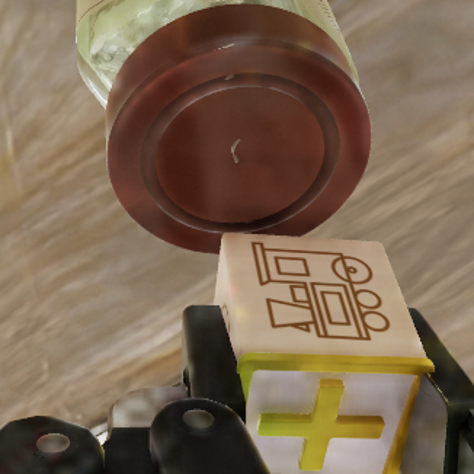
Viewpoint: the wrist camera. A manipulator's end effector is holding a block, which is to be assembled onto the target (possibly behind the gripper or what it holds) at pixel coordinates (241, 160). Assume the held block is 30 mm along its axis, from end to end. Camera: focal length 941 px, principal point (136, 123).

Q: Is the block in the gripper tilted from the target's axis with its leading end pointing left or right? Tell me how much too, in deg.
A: 1 degree right
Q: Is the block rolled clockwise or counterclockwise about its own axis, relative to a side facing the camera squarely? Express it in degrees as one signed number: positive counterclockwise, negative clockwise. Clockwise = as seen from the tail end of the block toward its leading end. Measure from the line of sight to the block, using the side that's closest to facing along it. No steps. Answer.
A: -17
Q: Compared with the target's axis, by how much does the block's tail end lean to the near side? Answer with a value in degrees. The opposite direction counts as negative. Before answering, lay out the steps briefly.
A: If it were straight, the block would be seen about 48° from end-on
It's seen about 42° from end-on
Its tail end leans 48 - 42 = 6° to the near side, so its leading end points to the far side
Answer: +6
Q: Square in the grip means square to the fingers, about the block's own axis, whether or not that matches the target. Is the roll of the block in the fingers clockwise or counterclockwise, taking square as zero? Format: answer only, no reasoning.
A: Clockwise
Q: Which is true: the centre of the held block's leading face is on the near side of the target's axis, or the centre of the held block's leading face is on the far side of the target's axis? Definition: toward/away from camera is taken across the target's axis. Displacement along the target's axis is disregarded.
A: Far side
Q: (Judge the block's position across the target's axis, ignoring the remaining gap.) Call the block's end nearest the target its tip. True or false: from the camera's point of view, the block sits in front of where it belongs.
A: False
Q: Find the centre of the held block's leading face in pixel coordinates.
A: (291, 298)
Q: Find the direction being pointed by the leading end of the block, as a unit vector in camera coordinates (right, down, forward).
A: [-0.01, -0.52, 0.86]
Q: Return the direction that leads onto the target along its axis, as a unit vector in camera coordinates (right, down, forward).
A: [-0.05, -0.59, 0.81]
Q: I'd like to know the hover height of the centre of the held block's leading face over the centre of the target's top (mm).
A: 4.7
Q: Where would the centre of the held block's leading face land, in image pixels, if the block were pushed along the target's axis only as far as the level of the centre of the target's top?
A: (286, 279)
